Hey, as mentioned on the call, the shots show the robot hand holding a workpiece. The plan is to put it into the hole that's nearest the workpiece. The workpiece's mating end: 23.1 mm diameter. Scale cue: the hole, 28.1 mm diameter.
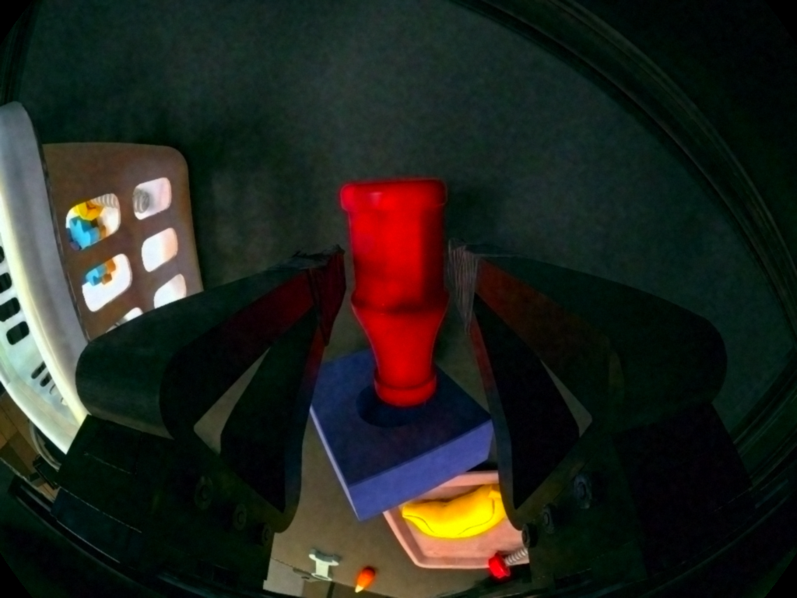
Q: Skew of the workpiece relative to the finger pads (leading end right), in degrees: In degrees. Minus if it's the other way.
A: 1
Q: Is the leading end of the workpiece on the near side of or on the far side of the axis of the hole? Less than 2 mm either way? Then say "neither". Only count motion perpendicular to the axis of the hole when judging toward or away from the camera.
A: neither
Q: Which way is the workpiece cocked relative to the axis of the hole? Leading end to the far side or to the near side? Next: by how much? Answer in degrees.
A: Near side, 3°
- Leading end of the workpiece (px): (405, 388)
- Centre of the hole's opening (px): (390, 401)
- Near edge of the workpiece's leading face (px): (408, 407)
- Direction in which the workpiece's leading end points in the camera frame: [0.06, 0.92, 0.39]
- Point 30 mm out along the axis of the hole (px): (383, 338)
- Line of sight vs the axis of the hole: 46°
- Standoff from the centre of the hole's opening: 7 mm
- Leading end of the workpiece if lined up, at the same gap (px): (389, 388)
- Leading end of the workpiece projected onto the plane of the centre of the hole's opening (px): (406, 400)
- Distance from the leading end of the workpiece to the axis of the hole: 6 mm
